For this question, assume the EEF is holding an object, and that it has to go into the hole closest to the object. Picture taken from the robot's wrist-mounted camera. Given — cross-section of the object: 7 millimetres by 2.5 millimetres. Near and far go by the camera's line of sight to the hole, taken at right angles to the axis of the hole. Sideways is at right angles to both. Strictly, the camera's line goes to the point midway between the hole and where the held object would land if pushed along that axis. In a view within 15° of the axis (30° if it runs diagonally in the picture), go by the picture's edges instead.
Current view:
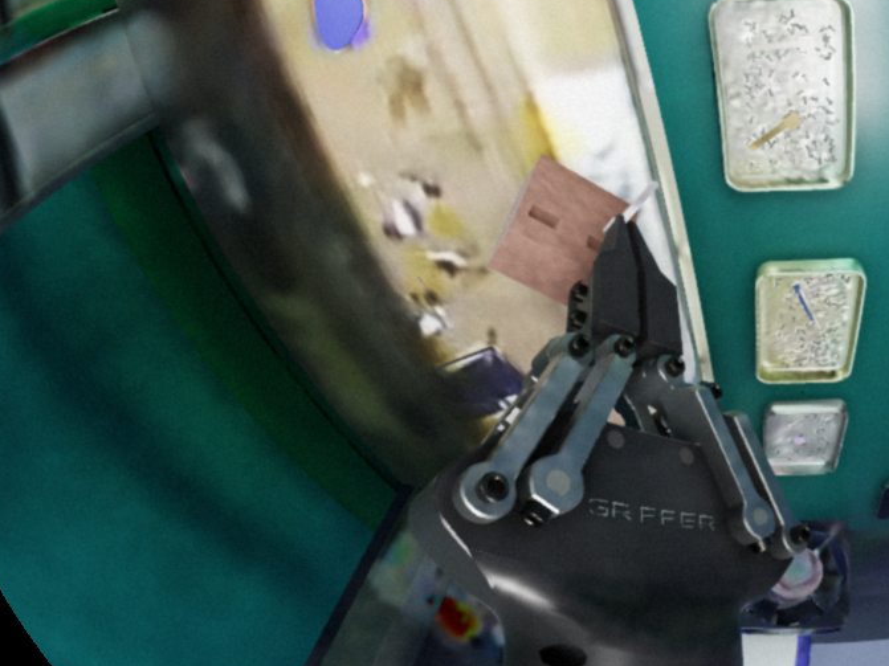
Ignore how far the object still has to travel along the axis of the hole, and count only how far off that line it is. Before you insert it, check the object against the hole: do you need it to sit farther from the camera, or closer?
Closer
